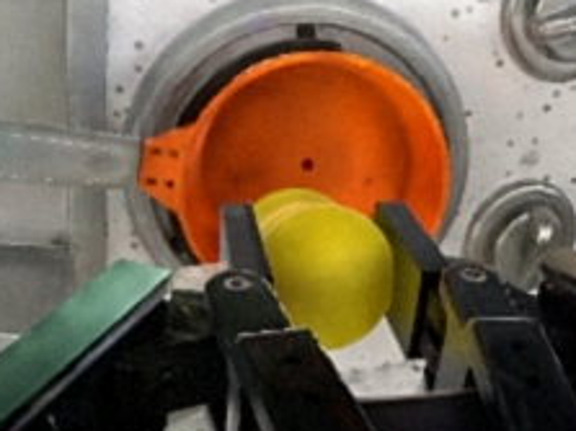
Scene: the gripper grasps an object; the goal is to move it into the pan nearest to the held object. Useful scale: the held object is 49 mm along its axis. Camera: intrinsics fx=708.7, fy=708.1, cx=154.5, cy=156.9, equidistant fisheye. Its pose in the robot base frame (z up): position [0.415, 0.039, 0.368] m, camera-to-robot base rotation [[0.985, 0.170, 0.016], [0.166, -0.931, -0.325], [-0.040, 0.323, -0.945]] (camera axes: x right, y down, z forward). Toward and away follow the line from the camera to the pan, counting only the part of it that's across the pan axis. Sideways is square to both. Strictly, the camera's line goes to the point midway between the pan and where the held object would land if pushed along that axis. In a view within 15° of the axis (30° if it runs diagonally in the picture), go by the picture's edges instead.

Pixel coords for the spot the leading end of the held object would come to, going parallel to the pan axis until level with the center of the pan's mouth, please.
(279, 203)
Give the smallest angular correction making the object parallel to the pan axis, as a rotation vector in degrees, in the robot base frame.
[17, 2, 0]
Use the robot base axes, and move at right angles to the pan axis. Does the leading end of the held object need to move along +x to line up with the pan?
Yes
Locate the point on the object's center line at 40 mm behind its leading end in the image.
(324, 279)
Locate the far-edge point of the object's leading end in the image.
(318, 306)
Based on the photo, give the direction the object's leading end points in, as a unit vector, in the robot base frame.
[0.04, -0.30, -0.95]
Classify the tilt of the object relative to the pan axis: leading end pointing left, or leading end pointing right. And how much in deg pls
Left, 7.6°
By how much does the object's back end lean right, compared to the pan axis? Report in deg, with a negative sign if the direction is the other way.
7.6
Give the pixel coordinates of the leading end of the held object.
(294, 251)
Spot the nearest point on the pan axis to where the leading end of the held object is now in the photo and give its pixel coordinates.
(338, 236)
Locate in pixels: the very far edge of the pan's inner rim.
(355, 295)
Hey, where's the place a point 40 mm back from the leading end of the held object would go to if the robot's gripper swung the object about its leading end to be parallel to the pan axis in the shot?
(318, 330)
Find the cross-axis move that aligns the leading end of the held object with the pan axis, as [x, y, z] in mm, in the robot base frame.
[10.9, 6.4, 0.0]
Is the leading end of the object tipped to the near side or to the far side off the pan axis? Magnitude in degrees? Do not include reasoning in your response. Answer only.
Far side, 15.6°
